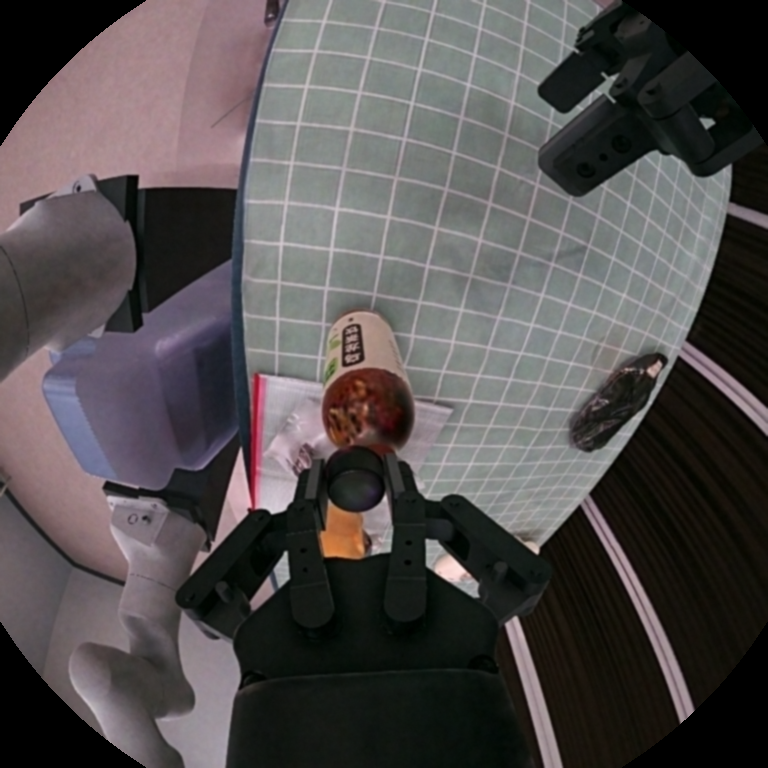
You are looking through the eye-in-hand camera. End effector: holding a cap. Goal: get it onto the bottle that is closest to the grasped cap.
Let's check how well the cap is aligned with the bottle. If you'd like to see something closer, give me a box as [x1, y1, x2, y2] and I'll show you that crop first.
[290, 410, 420, 540]
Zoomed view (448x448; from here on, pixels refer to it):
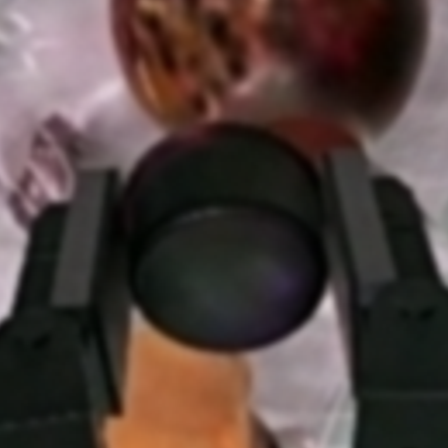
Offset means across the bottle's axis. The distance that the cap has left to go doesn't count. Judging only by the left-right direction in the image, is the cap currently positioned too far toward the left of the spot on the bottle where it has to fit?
Yes
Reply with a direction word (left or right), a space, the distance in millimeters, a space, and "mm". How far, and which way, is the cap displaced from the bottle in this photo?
left 12 mm
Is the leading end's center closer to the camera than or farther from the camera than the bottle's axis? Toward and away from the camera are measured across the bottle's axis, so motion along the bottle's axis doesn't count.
farther
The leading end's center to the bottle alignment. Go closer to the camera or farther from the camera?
closer
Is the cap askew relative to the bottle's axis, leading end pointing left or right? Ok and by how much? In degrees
left, 1°
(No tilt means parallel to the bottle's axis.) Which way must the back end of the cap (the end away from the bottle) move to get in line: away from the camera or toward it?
Away from the camera
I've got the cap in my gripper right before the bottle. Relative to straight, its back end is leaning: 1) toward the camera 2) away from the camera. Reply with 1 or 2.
1
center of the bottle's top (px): (290, 173)
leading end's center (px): (223, 206)
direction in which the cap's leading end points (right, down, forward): [-0.12, -0.33, 0.93]
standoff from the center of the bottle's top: 5 mm
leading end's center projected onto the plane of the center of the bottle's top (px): (222, 185)
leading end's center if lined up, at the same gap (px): (293, 194)
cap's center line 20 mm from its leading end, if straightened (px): (229, 303)
